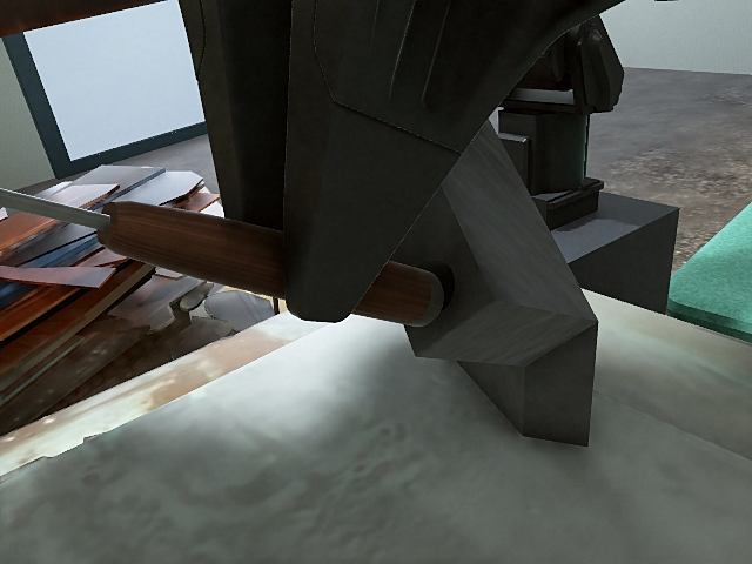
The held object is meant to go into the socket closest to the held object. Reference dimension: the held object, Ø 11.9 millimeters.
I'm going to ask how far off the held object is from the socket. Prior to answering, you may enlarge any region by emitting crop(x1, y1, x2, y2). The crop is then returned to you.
crop(300, 230, 480, 410)
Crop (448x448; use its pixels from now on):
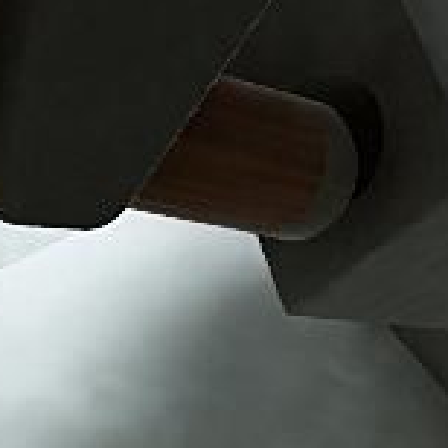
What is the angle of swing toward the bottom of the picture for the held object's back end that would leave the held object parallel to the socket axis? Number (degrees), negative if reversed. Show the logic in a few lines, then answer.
Leading end at (313, 173)
10 mm back along its center line: (237, 155)
If it were straight, that would be at (234, 159)
The difference has a component of 4.3 px toward the top of the picture
At about 12.32 px/mm, that's 4.3 / 12.32 = 0.3 mm
Its back end leans asin(0.3 / 10) = 2° that way, so its leading end points toward the bottom of the picture
So: 2
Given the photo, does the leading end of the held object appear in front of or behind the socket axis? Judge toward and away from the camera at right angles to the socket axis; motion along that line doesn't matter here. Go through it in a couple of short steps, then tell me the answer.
Leading end at (313, 173), socket at (326, 141)
Gap along the axis ≈ 4.3 mm
Pushed straight in, it lands at (344, 179)
Its miss has a component of 24.5 px toward the viewer
Scale that way ≈ 8.67 px/mm
Offset = 24.5 / 8.67 = 2.8 mm
So: In front
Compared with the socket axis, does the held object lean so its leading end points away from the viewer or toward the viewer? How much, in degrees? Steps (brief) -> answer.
If it were straight, the held object would be seen about 41° from end-on
It's seen about 39° from end-on
Its back end leans 41 - 39 = 2° toward the viewer, so its leading end points away from the viewer
So: 2° away
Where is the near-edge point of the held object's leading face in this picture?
(364, 184)
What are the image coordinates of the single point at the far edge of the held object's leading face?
(264, 163)
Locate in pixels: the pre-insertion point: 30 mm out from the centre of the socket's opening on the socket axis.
(75, 88)
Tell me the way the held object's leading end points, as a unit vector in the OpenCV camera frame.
[0.67, 0.17, 0.72]
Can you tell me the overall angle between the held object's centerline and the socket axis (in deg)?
3
